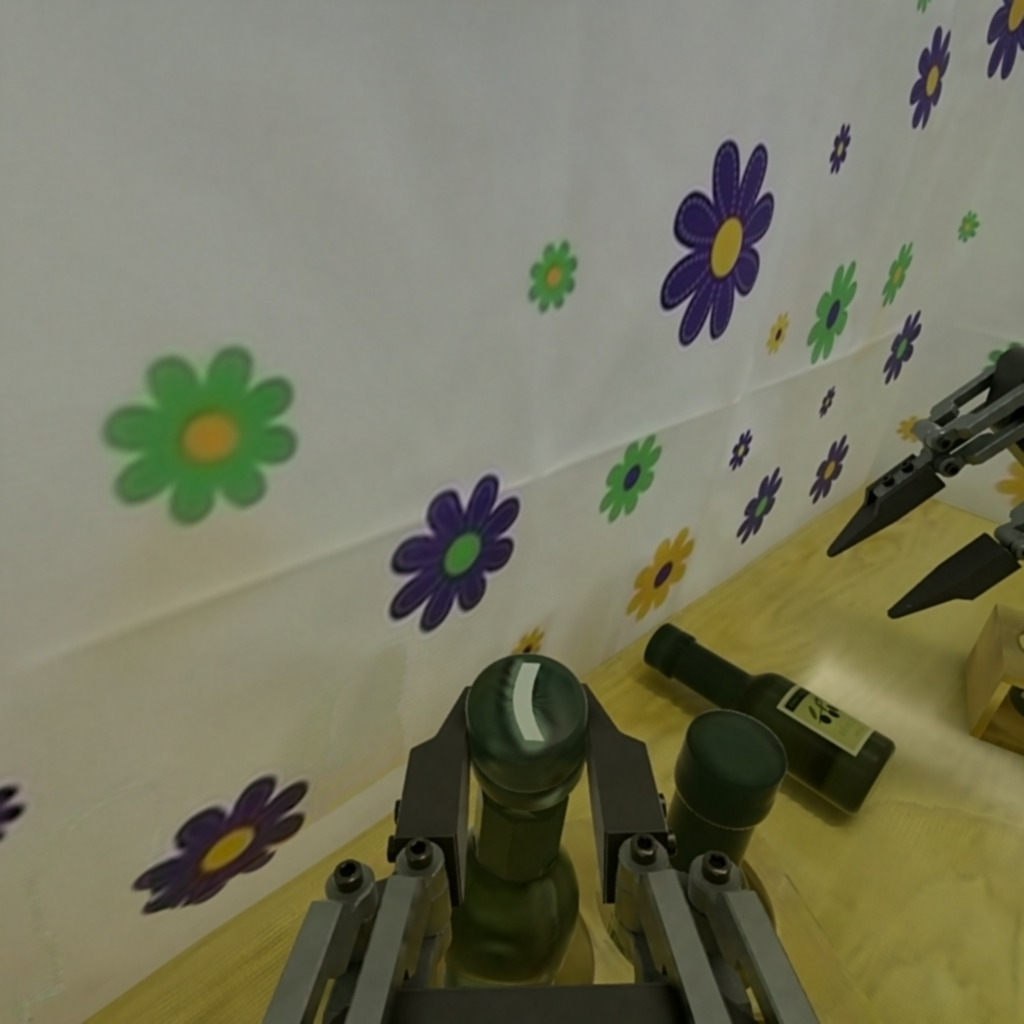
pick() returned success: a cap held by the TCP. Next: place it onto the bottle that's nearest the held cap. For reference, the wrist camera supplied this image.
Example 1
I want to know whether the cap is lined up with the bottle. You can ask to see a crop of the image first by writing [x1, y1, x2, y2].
[400, 570, 680, 850]
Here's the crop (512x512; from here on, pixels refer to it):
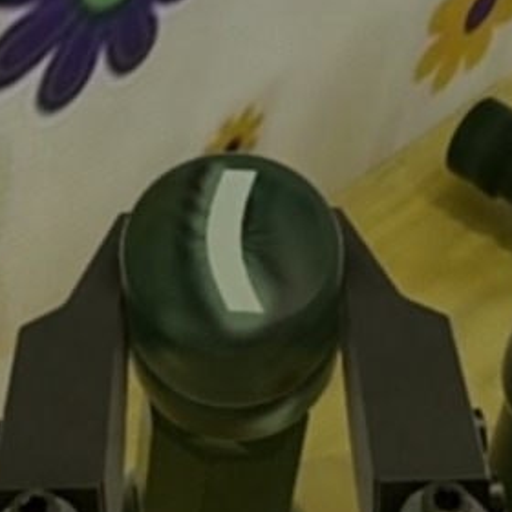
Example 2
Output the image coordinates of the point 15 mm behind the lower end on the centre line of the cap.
[232, 290]
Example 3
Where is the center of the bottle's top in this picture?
[225, 392]
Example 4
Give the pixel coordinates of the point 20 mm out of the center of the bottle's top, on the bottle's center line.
[239, 302]
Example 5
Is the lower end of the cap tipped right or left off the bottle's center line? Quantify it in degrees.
right, 5°
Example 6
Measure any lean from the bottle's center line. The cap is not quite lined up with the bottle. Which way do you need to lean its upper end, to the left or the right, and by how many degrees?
To the right, 5°
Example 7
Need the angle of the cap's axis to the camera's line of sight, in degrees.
28°
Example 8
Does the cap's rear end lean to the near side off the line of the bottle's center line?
yes
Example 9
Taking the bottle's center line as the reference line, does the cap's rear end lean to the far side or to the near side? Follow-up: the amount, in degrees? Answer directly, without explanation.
near side, 13°
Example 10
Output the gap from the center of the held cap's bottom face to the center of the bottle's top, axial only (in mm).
11 mm
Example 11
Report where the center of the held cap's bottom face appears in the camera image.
[234, 343]
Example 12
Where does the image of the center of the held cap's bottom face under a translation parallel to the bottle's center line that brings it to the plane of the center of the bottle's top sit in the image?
[226, 394]
